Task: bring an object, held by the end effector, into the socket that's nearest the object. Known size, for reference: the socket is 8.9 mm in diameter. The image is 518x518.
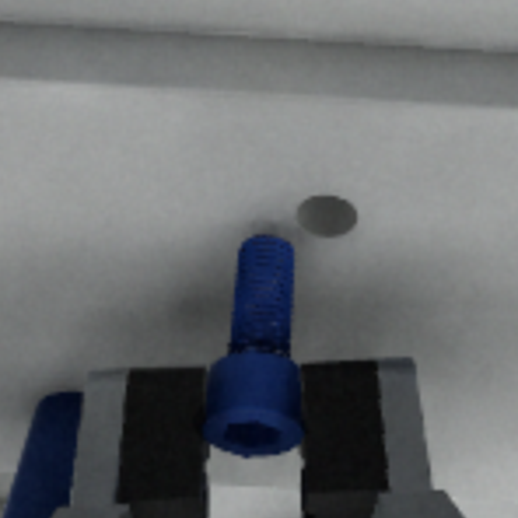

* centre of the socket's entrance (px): (326, 217)
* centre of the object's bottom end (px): (266, 250)
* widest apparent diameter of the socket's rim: 61 px
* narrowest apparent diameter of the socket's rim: 42 px
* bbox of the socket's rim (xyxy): [295, 195, 356, 237]
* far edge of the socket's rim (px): (323, 237)
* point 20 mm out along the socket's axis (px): (320, 330)
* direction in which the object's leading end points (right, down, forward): [0.01, -0.70, 0.72]
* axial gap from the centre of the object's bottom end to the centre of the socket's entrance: 3 mm
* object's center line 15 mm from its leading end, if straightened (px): (257, 335)
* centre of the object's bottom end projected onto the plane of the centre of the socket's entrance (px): (268, 232)
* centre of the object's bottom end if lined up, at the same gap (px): (325, 235)

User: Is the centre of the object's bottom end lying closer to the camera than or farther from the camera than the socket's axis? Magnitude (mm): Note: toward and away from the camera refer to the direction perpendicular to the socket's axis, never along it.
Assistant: 4 mm farther

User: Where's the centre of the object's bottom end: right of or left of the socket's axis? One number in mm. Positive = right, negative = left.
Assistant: -8

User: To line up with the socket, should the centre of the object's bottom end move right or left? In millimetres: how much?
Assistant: 8 mm right

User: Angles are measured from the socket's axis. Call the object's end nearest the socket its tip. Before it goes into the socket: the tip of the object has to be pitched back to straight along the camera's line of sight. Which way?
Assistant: Away from the lens

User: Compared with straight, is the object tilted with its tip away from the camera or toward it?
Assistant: It's tilted with its tip toward the camera.
